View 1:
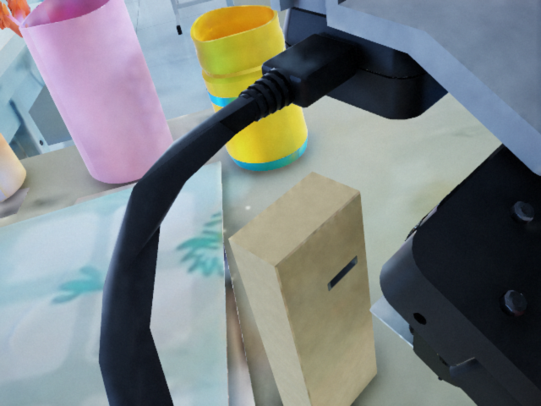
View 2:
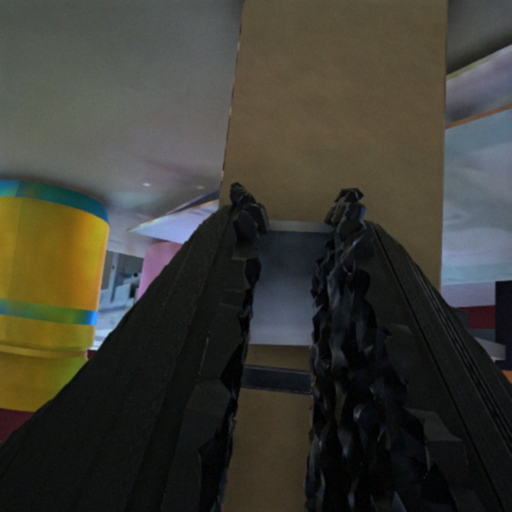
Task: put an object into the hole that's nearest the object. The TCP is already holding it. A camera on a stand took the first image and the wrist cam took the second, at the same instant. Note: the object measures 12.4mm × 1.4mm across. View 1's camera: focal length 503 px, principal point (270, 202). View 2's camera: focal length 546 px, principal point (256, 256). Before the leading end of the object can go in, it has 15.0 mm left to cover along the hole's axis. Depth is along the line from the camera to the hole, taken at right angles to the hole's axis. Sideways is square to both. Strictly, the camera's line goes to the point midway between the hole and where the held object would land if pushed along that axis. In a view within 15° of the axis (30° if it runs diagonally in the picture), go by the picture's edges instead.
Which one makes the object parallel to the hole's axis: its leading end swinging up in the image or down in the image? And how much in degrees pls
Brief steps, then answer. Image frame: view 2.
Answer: Leading end at (272, 340)
30 mm back along its center line: (296, 232)
If it were straight, that would be at (280, 318)
The difference has a component of 89.5 px up in the image
At about 9.22 px/mm, that's 89.5 / 9.22 = 9.7 mm
Its back end leans asin(9.7 / 30) = 19° that way, so its leading end points down in the image
=> 19 degrees up
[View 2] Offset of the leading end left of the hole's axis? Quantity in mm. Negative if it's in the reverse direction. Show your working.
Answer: Leading end at (272, 340), hole at (277, 379)
Gap along the axis ≈ 15.0 mm
Pushed straight in, it lands at (270, 347)
Its miss has a component of 6.7 px left
Scale that way ≈ 5.5 px/mm
Offset = 6.7 / 5.5 = 1.2 mm
=> 1.2
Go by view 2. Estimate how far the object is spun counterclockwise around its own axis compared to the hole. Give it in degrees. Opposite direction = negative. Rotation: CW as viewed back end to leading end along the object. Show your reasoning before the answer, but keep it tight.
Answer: Across its leading end, its midline runs from (232, 339) to (311, 341)
Matched to the hole, that would run from (232, 336) to (312, 345)
So it's rolled about 5° counterclockwise
=> 5
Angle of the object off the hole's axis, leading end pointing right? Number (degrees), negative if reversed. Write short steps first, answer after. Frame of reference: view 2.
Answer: Leading end at (272, 340)
30 mm back along its center line: (296, 232)
If it were straight, that would be at (280, 318)
The difference has a component of 17.6 px right
At about 9.4 px/mm, that's 17.6 / 9.4 = 1.9 mm
Its back end leans asin(1.9 / 30) = 4° that way, so its leading end points left
=> -4
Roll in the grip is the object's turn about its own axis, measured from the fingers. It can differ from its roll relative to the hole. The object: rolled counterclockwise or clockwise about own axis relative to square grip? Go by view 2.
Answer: counterclockwise
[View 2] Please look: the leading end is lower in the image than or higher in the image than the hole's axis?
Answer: higher
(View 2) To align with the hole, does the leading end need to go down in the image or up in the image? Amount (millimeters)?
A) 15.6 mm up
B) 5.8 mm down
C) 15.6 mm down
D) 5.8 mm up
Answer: B
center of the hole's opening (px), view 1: (342, 273)
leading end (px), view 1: (379, 298)
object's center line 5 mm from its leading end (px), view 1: (390, 307)
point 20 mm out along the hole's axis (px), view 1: (387, 297)
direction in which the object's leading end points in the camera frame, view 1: [-0.70, -0.59, 0.40]
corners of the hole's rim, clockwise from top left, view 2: (238, 365), (317, 373), (316, 393), (236, 385)
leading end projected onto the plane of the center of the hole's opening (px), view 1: (347, 280)
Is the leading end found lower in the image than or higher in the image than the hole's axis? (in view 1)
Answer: lower
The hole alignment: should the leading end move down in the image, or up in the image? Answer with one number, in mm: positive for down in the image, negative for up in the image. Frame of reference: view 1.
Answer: -1.5
